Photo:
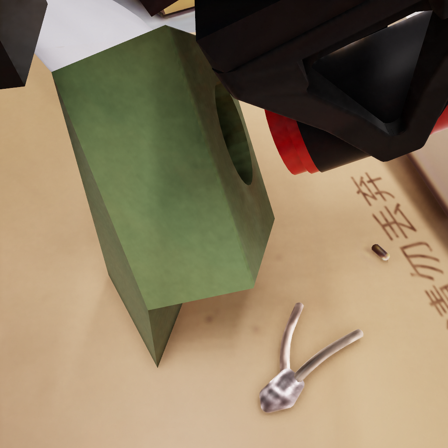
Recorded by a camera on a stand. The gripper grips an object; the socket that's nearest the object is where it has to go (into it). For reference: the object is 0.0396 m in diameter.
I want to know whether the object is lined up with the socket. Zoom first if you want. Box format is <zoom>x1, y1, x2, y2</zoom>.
<zoom>190, 30, 440, 280</zoom>
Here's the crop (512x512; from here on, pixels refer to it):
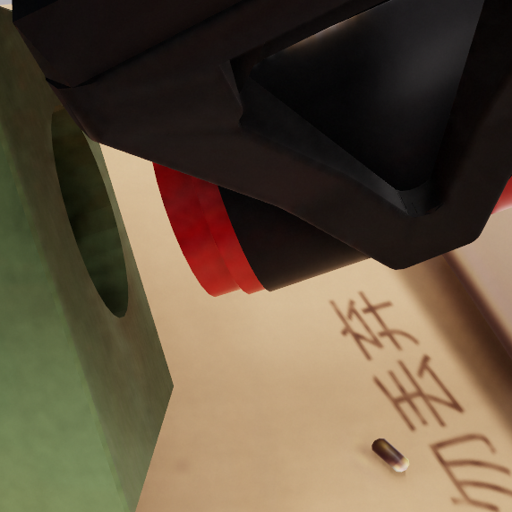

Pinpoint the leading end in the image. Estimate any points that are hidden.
(187, 208)

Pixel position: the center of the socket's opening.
(92, 213)

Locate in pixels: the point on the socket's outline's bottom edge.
(123, 316)

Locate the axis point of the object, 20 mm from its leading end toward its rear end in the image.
(290, 168)

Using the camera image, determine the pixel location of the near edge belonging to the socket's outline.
(68, 219)

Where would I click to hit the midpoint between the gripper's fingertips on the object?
(387, 170)

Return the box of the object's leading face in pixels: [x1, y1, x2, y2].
[149, 119, 220, 296]

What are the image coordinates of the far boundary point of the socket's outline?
(112, 208)

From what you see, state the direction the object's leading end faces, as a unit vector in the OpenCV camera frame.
[-0.88, 0.28, 0.38]

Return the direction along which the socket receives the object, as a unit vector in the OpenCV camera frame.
[-0.93, 0.24, 0.28]

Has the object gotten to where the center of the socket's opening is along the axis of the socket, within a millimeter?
no

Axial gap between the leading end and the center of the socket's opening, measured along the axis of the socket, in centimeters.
1.66 cm

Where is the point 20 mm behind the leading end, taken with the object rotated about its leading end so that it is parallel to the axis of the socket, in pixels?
(293, 175)

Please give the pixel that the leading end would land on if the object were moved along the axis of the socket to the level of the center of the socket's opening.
(104, 234)

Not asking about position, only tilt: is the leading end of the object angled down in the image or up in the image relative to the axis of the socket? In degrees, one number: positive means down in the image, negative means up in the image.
+4

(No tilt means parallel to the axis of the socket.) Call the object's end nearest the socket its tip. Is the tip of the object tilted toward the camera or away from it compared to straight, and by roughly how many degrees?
Away from the camera, 6°

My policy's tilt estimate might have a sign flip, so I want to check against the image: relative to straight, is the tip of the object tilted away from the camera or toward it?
The tip is tilted away from the camera.

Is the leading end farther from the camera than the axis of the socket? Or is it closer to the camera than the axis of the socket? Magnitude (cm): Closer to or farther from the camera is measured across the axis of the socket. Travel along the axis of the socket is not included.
0.46 cm farther

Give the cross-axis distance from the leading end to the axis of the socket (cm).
0.64
